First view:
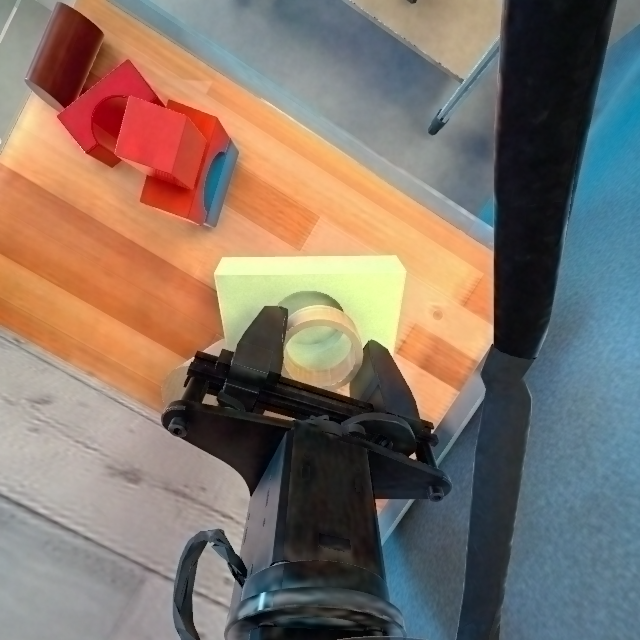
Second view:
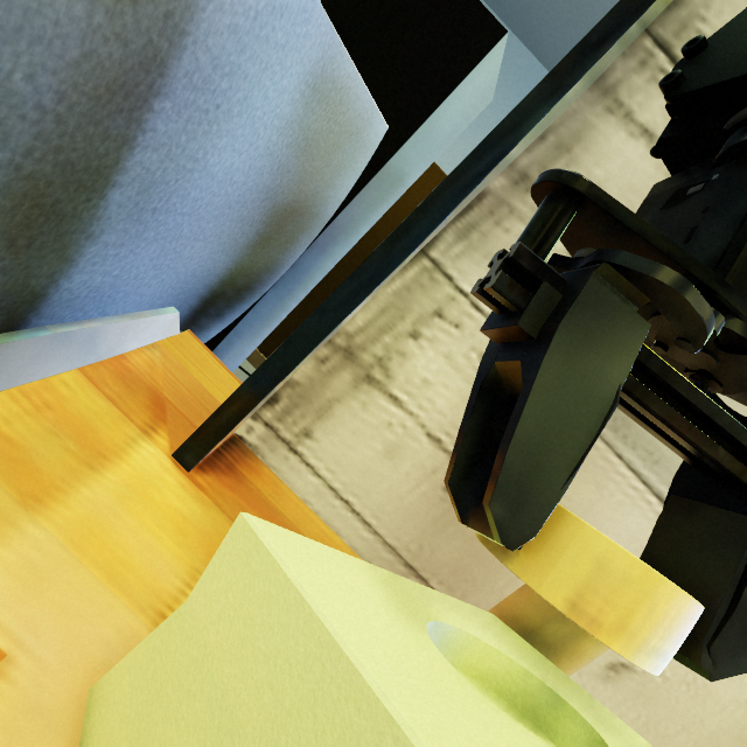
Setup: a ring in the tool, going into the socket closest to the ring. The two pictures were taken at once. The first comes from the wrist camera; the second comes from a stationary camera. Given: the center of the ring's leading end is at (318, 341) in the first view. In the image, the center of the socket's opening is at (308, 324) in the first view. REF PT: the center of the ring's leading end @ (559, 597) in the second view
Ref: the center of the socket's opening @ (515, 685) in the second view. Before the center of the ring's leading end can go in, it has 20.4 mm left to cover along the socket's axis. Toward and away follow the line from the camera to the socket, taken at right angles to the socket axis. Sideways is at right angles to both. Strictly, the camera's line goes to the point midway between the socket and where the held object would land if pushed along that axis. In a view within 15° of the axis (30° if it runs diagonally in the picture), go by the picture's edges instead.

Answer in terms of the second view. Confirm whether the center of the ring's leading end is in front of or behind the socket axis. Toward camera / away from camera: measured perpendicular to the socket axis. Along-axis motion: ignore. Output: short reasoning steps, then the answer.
The second view: leading end at (559, 597), socket at (515, 685)
The first view: leading end at (318, 341), socket at (308, 324)
Let g be the gap along the axis, d the offset away from the second view's camera, and s the offset to the right in the second view
s ≈ -0.4 mm
In the second view it looks 18.7 mm out along the axis: 0.98 g + 0.22 d = 18.7
In the first view it looks 4.8 mm across the axis (right is positive): -0.88 d - 0.47 s = 4.8
Solving: g = 20.3 mm, d = -5.2 mm
Final answer: In front
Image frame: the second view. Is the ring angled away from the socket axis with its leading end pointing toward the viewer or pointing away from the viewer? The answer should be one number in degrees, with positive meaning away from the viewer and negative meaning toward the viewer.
2
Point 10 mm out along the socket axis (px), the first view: (308, 334)
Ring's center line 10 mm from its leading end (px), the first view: (319, 352)
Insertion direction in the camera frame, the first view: [-0.05, -0.53, 0.85]
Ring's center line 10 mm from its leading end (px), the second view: (587, 556)
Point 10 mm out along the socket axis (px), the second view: (538, 641)
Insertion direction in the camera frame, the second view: [-0.51, 0.85, -0.10]
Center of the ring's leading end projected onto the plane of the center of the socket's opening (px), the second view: (510, 689)
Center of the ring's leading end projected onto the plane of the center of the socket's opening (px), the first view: (316, 320)
